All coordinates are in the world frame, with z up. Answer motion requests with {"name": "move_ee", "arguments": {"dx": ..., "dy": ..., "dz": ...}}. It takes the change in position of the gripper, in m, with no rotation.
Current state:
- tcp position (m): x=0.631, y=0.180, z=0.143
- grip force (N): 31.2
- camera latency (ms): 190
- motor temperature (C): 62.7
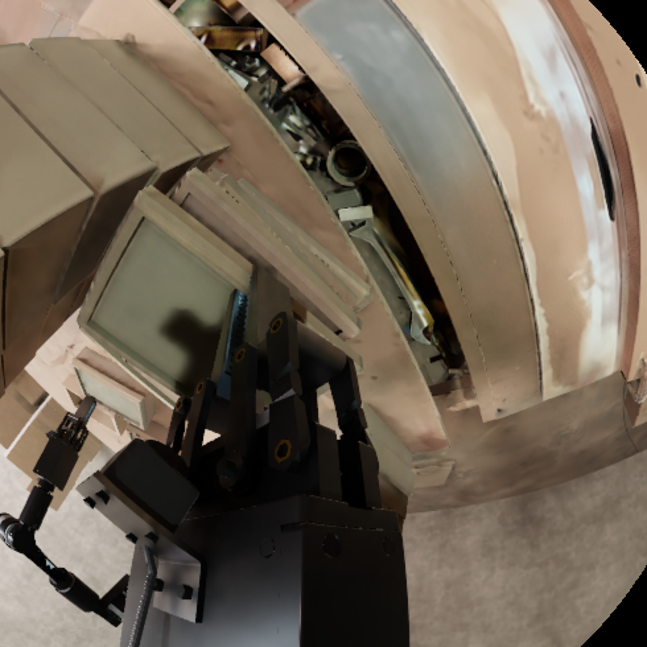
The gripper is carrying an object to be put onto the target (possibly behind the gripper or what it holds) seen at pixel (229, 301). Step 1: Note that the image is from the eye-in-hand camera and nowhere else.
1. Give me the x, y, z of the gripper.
x=0.631, y=0.180, z=0.143
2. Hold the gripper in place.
{"name": "move_ee", "arguments": {"dx": 0.000, "dy": 0.000, "dz": 0.000}}
